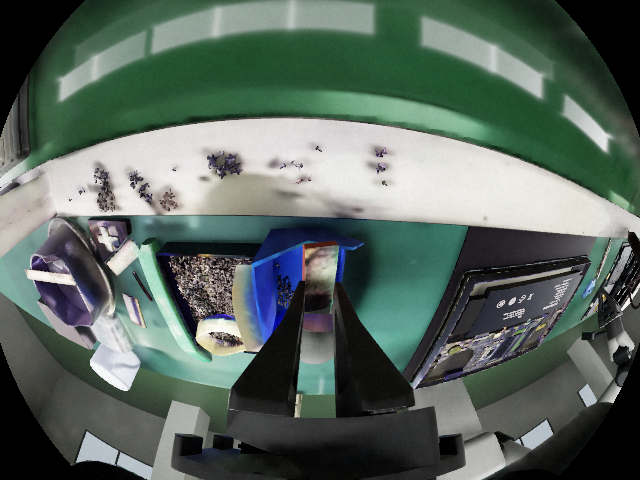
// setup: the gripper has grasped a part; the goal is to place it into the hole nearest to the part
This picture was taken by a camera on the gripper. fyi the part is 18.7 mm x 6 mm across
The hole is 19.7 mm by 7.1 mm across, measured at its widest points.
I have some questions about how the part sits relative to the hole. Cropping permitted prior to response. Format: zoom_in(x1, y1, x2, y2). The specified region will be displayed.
zoom_in(250, 230, 350, 330)
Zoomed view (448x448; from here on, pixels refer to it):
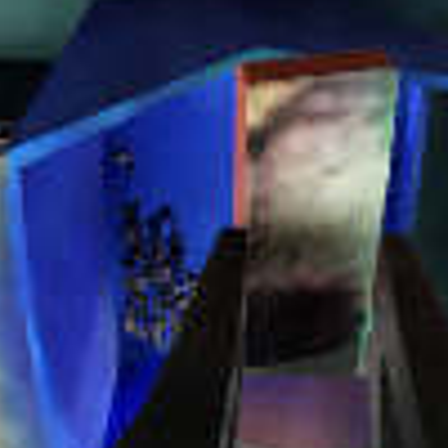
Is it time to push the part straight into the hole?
Not yet. Twist the part 15 deg clockwise, as seen from its rear end. Then guide it straight in.
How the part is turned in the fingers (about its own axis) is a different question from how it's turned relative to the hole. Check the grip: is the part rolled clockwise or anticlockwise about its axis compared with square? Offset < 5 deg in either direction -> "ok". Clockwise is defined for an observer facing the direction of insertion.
anticlockwise
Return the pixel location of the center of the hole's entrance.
(299, 358)
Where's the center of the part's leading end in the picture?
(300, 346)
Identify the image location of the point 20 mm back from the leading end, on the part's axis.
(307, 241)
